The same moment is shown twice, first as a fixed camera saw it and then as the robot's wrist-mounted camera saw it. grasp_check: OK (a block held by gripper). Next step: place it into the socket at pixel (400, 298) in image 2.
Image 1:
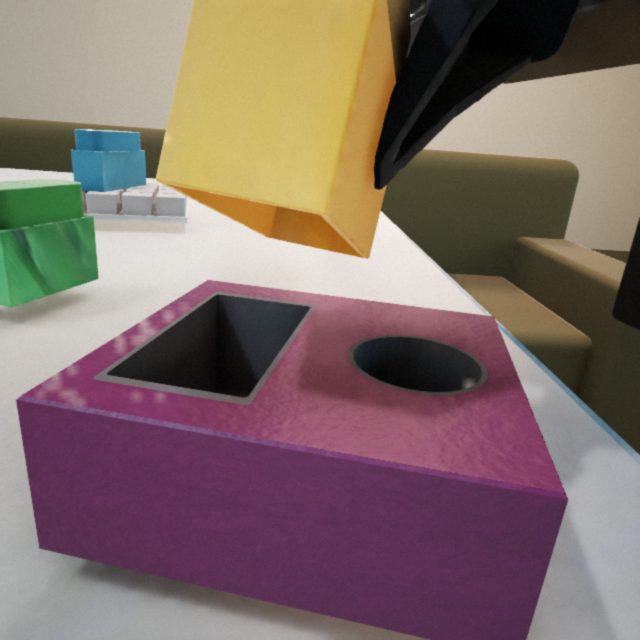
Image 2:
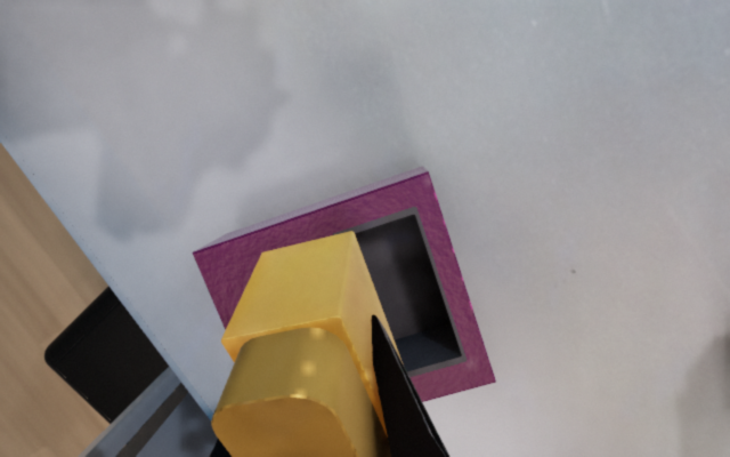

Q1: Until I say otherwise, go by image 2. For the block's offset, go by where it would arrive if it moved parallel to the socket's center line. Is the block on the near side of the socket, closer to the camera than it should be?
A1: Yes
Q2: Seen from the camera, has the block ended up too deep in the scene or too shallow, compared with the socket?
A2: Too shallow
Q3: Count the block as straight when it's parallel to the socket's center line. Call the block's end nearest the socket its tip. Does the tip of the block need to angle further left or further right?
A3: Further right
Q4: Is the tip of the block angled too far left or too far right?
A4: Too far left
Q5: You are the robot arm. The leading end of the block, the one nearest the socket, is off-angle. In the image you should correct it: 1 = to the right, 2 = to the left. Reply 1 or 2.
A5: 1
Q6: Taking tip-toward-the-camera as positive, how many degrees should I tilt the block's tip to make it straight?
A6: -19 degrees
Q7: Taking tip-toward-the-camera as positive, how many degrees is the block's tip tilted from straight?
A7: 19 degrees
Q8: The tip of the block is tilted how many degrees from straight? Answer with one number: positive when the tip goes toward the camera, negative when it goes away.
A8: +19°
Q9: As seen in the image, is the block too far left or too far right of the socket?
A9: Too far left
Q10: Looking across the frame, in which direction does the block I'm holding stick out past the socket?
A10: To the left.
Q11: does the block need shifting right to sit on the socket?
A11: yes
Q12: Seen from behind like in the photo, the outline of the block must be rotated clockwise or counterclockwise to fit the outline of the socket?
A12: counterclockwise
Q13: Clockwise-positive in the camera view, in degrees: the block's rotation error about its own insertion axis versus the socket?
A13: 3°
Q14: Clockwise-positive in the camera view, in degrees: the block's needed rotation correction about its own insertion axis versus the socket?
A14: -3°
